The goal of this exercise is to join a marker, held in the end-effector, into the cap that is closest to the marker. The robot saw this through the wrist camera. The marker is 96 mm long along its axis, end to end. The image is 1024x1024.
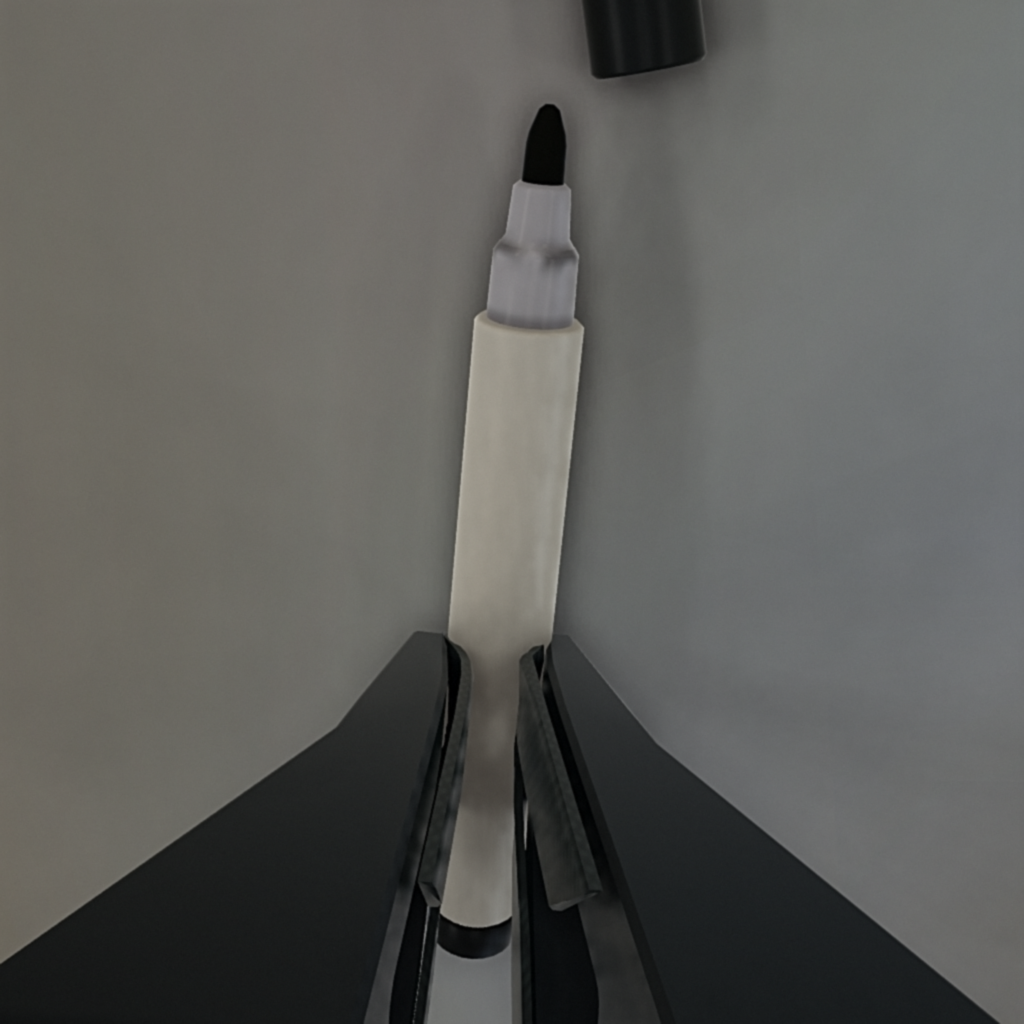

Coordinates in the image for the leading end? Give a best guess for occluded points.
(550, 104)

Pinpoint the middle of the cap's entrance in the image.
(648, 68)

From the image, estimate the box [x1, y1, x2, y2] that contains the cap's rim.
[601, 59, 697, 77]

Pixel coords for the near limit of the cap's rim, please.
(651, 70)

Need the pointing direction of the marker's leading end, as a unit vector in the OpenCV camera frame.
[0.09, -0.92, -0.38]

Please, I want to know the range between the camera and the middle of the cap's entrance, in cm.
12.0 cm

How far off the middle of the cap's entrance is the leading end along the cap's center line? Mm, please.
1.3 mm

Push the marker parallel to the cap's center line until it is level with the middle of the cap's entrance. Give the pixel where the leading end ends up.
(547, 88)

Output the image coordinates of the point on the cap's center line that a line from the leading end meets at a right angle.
(650, 83)

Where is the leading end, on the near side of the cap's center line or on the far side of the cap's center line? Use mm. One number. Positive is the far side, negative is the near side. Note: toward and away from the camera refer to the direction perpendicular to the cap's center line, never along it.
-3.0

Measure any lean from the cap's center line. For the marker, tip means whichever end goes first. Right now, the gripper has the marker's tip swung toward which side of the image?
Right

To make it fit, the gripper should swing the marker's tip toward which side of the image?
Left
